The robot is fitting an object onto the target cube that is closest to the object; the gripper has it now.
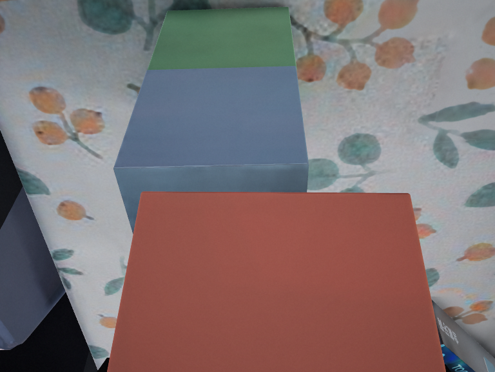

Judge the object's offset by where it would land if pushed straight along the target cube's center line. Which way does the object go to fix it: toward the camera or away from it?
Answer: Away from the camera, 26.0 mm.
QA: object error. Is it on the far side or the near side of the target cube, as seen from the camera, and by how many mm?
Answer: Near side, 26.0 mm
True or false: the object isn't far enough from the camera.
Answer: True
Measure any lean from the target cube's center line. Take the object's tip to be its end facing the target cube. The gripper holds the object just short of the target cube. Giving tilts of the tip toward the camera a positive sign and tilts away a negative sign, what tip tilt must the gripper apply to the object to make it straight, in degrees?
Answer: -12°
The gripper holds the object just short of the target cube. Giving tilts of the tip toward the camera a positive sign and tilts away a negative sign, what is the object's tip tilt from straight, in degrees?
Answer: +12°
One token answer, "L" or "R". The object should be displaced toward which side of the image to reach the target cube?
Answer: L
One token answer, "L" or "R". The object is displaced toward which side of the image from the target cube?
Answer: R
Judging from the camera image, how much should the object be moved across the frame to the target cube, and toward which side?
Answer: 19.8 mm toward the left
